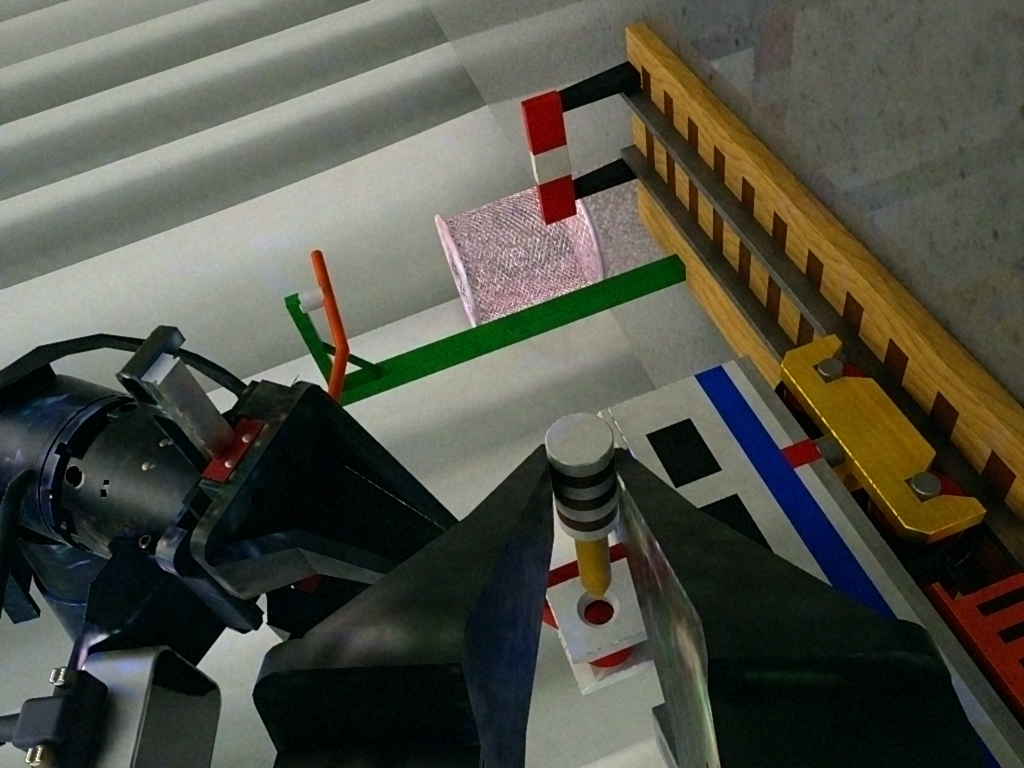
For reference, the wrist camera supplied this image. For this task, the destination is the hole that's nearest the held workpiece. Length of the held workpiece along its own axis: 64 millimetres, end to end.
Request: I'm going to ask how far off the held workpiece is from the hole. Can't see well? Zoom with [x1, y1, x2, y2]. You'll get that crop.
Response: [540, 520, 680, 660]
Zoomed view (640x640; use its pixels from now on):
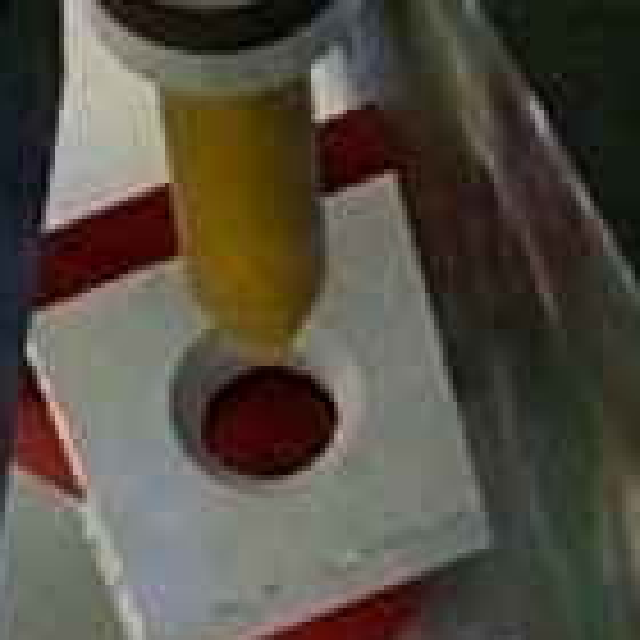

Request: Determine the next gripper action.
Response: Swing the held workpiece's rear end 3° closer to the camera, pivoting on its leading end. Move the held workpiece 1 mm left and 3 mm farther from the camera. Then guide it straight in.

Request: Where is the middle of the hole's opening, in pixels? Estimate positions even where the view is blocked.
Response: [264, 402]

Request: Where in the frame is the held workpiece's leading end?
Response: [264, 337]

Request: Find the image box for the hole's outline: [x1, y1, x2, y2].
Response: [180, 324, 349, 482]

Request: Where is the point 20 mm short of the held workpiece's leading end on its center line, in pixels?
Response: [241, 147]

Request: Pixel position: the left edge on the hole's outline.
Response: [179, 414]

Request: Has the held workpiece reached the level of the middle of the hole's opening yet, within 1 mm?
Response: No

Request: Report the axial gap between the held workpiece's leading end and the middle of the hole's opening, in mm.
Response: 14

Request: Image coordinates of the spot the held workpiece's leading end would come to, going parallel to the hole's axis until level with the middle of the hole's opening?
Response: [281, 442]

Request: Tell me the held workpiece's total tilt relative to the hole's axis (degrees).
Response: 3
